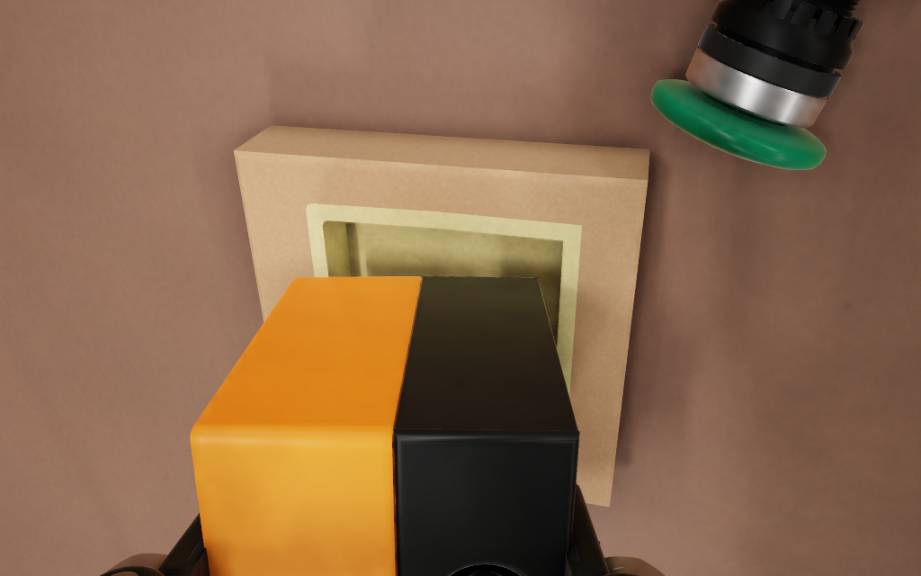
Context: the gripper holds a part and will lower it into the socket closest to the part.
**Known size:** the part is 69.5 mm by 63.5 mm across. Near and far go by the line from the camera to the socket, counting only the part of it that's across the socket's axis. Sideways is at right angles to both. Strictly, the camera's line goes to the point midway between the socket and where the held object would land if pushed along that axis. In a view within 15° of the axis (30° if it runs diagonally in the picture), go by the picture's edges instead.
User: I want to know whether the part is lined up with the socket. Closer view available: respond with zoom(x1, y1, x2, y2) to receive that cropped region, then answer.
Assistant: zoom(120, 66, 630, 576)
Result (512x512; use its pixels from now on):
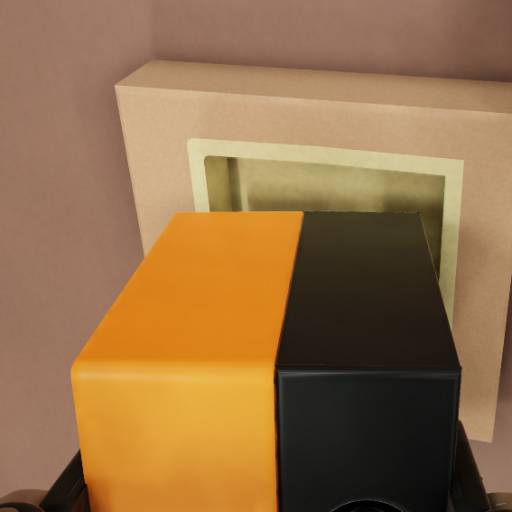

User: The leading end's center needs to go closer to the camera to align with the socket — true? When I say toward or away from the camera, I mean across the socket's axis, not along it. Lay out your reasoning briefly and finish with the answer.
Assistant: Leading end at [299, 328], socket at [323, 277]
Gap along the axis ≈ 13.8 mm
Pushed straight in, it lands at [312, 299]
Its miss has a component of 24.7 px farther from the camera
Scale that way ≈ 2.75 px/mm
Offset = 24.7 / 2.75 = 9.0 mm
Final answer: yes

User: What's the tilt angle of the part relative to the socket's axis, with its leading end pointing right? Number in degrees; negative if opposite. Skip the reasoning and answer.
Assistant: -8

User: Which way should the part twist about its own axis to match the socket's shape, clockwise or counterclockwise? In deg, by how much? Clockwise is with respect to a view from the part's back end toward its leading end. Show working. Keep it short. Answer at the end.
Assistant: Across its leading end, its midline runs from [184, 326] to [414, 329]
Matched to the socket, that would run from [184, 326] to [414, 329]
So it's rolled about 0°
Final answer: 0 degrees

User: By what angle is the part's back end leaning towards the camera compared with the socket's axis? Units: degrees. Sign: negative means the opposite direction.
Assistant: +14

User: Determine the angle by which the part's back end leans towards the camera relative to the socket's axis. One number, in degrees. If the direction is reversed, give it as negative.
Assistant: +14

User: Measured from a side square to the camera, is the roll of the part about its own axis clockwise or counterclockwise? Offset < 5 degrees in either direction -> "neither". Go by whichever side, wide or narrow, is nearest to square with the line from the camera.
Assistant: counterclockwise
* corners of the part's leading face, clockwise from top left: [175, 207], [420, 211], [409, 435], [191, 432]
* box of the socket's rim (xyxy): [202, 152, 445, 389]
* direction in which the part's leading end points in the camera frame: [0.01, -0.34, 0.94]
